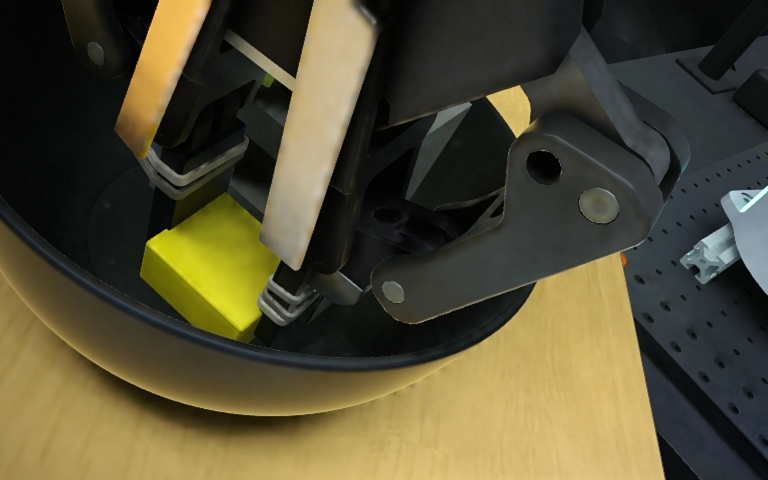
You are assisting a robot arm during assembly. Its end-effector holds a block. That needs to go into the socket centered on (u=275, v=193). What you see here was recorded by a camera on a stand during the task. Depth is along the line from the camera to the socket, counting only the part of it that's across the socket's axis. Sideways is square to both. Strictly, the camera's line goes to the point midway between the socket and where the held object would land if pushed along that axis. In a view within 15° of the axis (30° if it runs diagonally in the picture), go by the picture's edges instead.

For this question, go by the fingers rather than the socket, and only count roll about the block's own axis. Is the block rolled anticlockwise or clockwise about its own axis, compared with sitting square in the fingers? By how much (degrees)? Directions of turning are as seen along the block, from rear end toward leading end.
Clockwise, 2°
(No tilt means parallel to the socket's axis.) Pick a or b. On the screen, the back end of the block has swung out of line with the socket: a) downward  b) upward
a
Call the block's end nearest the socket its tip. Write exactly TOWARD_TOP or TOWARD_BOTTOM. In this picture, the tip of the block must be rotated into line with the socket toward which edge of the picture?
TOWARD_BOTTOM
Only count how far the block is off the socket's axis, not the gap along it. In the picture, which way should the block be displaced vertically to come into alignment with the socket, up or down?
Up
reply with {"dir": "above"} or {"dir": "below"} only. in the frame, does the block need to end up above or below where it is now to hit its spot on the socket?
{"dir": "above"}
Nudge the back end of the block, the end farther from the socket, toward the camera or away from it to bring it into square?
Toward the camera
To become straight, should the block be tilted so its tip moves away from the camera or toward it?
It should be tilted so its tip moves away from the camera.
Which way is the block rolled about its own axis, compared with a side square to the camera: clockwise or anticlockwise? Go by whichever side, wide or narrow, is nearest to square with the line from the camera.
Anticlockwise
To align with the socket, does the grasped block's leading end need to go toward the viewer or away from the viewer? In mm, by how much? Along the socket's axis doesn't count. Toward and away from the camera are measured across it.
Away, 8.0 mm
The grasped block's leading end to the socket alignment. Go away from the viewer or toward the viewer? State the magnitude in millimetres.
Away, 8.0 mm
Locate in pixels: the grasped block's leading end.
(261, 245)
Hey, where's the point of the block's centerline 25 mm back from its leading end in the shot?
(194, 295)
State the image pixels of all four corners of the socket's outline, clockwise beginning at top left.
(240, 129), (334, 210), (309, 254), (221, 176)
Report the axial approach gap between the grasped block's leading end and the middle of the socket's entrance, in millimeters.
22.6 mm
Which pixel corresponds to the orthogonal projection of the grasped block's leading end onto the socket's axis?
(224, 223)
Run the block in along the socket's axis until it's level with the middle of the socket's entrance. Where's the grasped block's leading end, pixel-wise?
(310, 212)
